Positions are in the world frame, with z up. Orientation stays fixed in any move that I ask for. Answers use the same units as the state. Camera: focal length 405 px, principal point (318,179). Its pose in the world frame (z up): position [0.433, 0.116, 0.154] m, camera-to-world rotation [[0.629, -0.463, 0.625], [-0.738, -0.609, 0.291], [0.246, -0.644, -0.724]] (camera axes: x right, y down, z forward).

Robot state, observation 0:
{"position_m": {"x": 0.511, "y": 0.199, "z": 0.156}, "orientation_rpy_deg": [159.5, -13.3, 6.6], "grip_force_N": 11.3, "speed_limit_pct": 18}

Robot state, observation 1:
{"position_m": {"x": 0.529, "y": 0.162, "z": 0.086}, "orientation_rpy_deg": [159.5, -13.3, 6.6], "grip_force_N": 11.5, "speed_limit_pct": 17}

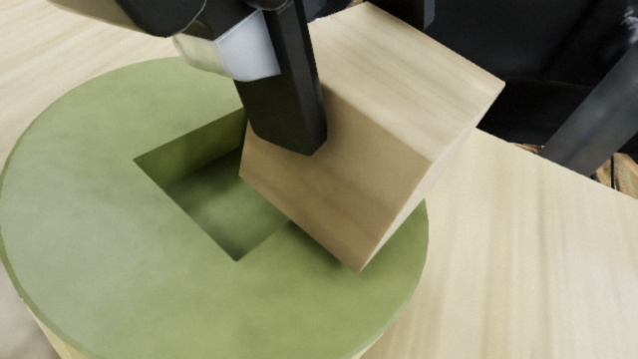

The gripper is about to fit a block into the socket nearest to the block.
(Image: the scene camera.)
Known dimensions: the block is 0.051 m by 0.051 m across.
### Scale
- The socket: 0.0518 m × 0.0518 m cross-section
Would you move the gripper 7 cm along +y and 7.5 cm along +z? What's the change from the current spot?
{"x": 0.000, "y": 0.070, "z": 0.075}
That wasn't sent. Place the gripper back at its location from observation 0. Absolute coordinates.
{"x": 0.511, "y": 0.199, "z": 0.156}
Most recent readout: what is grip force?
11.5 N
